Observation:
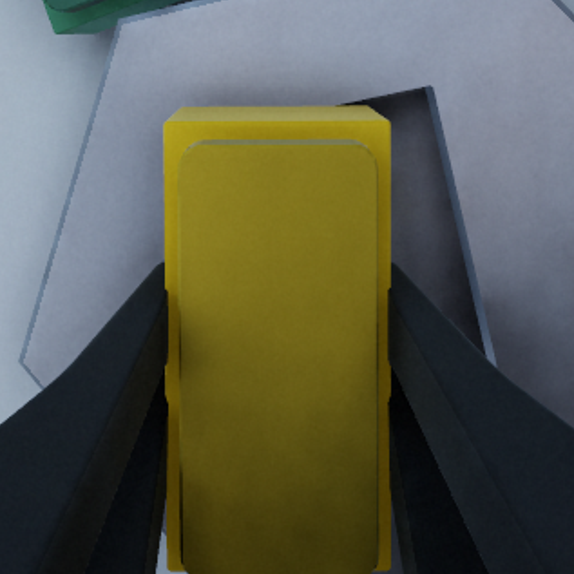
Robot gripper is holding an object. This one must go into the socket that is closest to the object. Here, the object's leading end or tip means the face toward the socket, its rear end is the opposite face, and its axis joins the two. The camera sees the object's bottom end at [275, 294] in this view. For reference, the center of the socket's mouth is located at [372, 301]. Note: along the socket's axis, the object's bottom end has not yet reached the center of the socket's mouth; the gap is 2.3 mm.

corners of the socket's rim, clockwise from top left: [227, 128], [432, 84], [523, 482], [314, 511]
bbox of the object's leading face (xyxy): [180, 105, 370, 482]
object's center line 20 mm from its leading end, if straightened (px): [260, 351]
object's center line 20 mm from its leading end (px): [278, 351]

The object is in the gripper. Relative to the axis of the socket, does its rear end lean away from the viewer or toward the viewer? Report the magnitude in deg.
toward, 1°

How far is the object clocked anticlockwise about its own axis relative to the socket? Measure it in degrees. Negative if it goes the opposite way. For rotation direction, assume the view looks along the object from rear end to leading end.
-13
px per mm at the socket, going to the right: 6.0
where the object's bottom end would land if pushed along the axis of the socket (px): [277, 289]
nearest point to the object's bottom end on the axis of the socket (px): [373, 307]
